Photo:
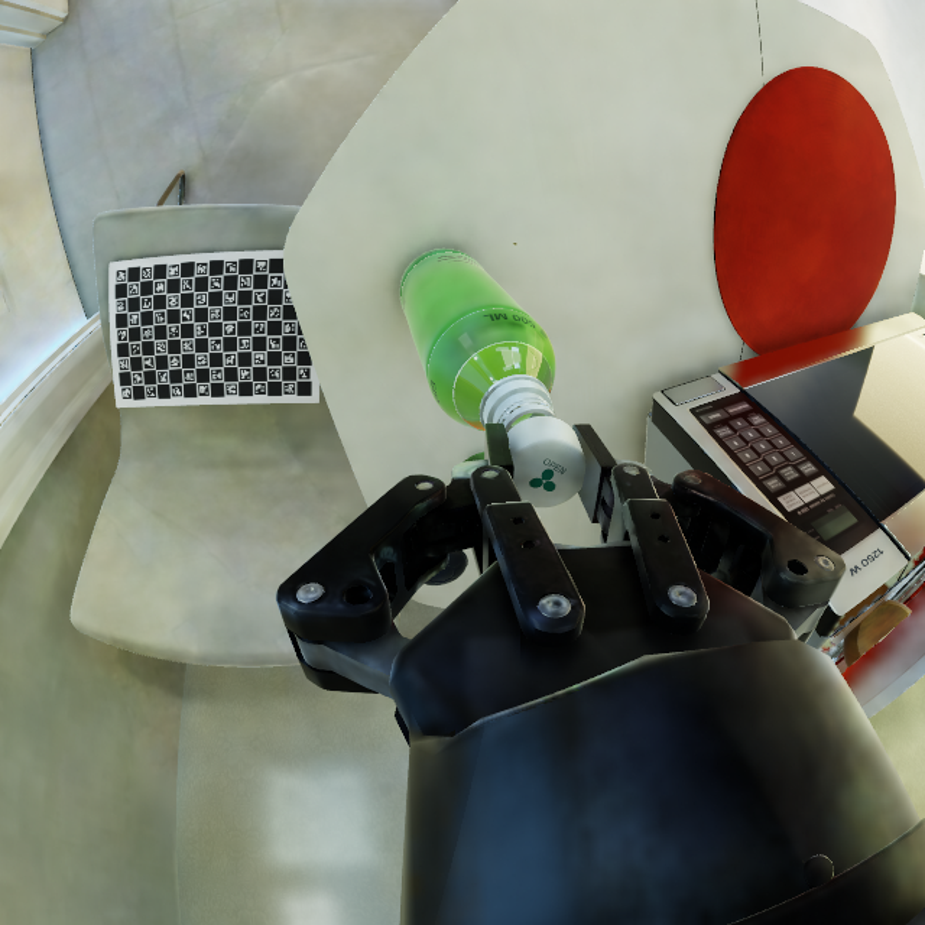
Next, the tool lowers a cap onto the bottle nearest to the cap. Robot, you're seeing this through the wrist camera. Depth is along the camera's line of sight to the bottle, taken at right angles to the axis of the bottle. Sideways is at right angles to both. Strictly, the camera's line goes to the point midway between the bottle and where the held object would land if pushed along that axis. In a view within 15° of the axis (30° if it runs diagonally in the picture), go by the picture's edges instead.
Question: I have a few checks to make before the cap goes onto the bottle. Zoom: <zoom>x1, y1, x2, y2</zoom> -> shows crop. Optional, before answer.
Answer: <zoom>450, 390, 600, 540</zoom>
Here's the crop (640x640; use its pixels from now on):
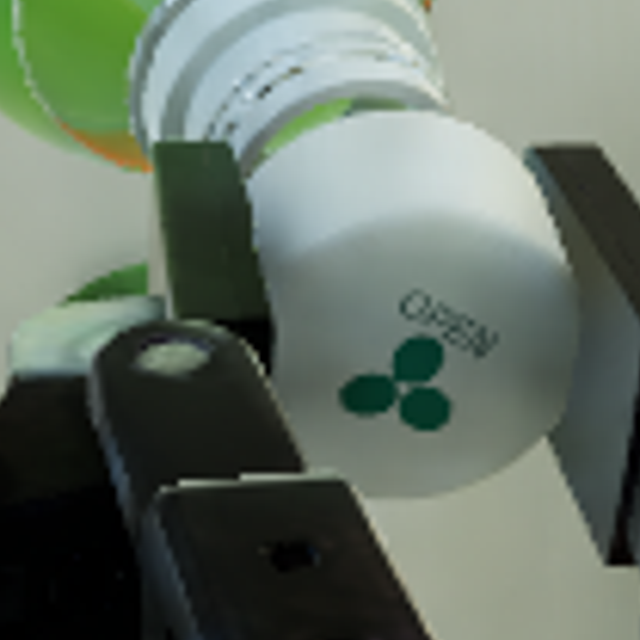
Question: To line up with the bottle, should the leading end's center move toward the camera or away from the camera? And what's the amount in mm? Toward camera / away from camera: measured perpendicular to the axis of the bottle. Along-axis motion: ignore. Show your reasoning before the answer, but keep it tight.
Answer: Leading end at [383, 254], bottle at [346, 189]
Gap along the axis ≈ 14.1 mm
Pushed straight on, it lands at [331, 164]
Its miss has a component of 28.3 px toward the camera
Scale that way ≈ 8.01 px/mm
Offset = 28.3 / 8.01 = 3.5 mm
Final answer: Away, 3.5 mm
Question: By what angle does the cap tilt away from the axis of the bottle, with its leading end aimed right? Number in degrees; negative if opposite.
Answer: 8
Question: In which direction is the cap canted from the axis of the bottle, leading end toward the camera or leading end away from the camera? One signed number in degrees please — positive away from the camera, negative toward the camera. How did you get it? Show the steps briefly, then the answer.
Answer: If it were straight, the cap would be seen about 43° from end-on
It's seen about 33° from end-on
Its back end leans 43 - 33 = 10° toward the camera, so its leading end points away from the camera
Final answer: 10
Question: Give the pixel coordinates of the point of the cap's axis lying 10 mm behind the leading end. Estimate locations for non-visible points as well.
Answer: [399, 317]
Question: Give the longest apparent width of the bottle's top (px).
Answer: 261 px
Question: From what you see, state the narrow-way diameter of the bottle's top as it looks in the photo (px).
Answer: 197 px
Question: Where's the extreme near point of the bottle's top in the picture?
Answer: [293, 99]
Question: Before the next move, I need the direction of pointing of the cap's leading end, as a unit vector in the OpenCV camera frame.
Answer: [0.00, -0.55, 0.83]
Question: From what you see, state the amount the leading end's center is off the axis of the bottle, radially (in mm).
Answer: 3.5 mm
